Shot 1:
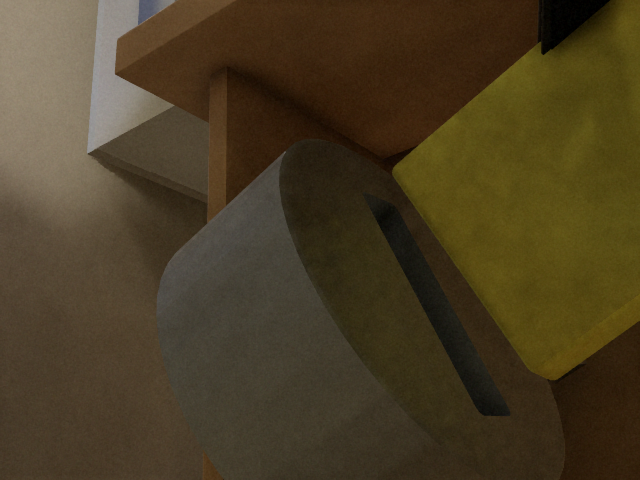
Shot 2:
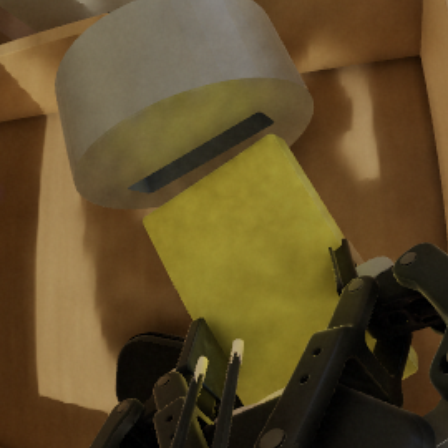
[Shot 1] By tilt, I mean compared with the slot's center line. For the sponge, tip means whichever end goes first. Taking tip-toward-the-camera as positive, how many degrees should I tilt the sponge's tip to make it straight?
-8.8 degrees
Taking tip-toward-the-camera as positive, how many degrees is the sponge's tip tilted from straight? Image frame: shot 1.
8.8 degrees
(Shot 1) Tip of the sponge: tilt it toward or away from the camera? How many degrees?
Away, 8.8°
